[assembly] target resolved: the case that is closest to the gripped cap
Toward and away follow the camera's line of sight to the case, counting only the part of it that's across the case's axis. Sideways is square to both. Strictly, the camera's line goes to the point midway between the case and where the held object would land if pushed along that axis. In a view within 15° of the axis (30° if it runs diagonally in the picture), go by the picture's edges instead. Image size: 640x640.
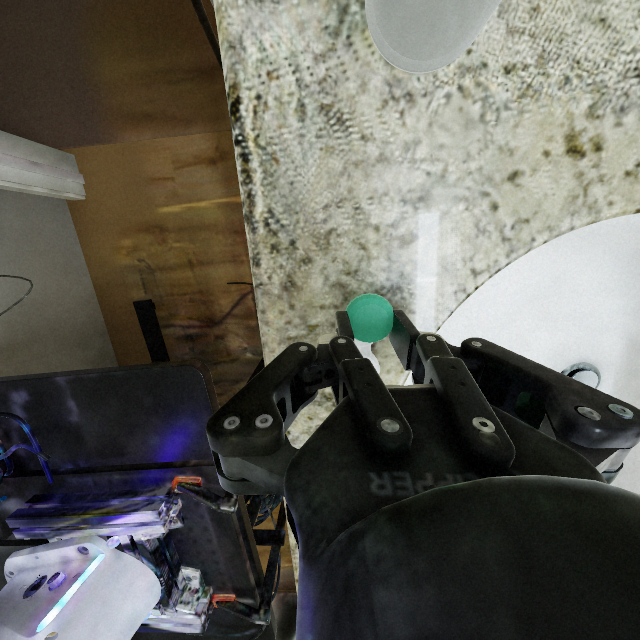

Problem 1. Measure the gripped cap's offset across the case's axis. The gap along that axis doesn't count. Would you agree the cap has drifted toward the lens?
Yes
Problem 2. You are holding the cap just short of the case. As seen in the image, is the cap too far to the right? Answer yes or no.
Yes
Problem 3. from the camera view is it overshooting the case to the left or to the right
to the right
